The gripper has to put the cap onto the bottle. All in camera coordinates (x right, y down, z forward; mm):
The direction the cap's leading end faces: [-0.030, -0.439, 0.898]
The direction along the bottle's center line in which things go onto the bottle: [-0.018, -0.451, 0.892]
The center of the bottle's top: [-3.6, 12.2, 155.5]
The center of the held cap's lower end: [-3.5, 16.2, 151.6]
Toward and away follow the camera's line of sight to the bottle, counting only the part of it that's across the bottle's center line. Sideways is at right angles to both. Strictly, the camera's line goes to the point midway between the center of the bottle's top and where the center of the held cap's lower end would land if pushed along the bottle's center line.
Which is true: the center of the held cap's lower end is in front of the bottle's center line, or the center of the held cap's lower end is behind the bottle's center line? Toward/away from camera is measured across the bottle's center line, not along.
behind
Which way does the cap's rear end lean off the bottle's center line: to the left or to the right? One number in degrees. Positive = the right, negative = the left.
1
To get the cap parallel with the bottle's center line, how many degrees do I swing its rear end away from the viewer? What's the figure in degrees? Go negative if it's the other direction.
1
